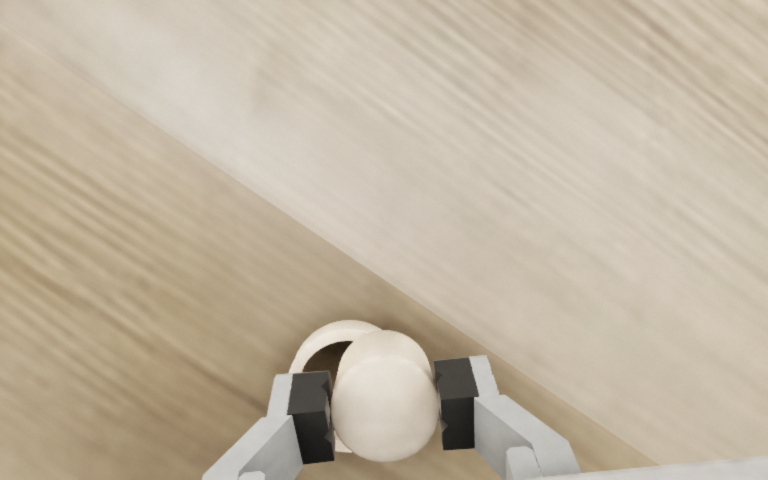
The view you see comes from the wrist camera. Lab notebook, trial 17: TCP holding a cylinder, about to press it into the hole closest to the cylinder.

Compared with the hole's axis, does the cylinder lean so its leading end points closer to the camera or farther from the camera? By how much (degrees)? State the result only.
0 degrees
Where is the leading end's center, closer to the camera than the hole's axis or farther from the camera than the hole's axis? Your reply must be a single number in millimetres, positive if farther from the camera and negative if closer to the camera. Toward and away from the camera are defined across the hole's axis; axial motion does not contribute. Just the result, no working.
-7.2
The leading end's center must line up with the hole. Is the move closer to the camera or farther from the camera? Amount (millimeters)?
7.2 mm farther
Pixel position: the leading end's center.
[384, 374]
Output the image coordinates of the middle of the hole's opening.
[347, 391]
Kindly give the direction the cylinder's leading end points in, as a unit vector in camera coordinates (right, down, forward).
[-0.01, -0.08, 1.00]
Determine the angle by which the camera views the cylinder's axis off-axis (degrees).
19
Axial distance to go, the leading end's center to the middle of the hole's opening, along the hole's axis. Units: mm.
3.0 mm
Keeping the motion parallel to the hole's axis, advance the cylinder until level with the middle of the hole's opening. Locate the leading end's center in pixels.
[384, 371]
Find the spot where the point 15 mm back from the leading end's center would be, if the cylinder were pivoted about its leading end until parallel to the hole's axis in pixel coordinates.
[385, 391]
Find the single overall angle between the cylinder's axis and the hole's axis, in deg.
1
